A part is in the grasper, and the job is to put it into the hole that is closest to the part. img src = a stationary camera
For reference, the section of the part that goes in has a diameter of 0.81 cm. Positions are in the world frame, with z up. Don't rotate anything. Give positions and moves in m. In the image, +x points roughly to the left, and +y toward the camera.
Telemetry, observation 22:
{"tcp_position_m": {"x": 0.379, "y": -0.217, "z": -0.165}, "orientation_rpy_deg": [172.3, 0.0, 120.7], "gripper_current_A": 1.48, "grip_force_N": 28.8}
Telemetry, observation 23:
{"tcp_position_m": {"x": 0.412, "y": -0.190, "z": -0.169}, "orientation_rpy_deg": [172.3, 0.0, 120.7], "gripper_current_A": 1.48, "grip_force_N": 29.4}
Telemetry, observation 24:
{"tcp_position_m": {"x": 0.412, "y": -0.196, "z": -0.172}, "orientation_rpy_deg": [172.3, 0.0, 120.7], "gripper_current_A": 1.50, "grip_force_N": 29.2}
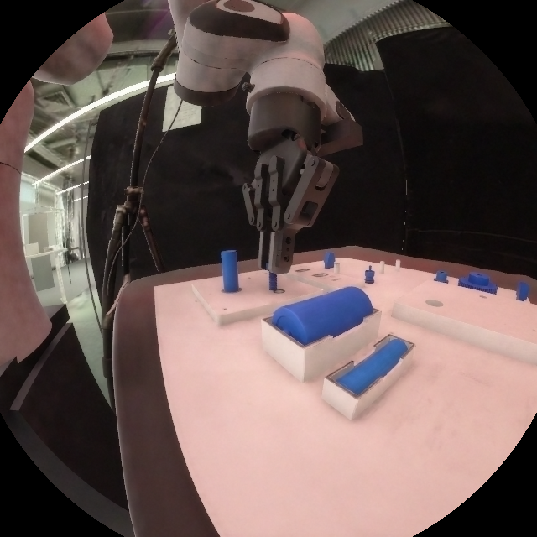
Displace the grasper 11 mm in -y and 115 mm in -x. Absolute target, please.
{"x": 0.297, "y": -0.207, "z": -0.172}
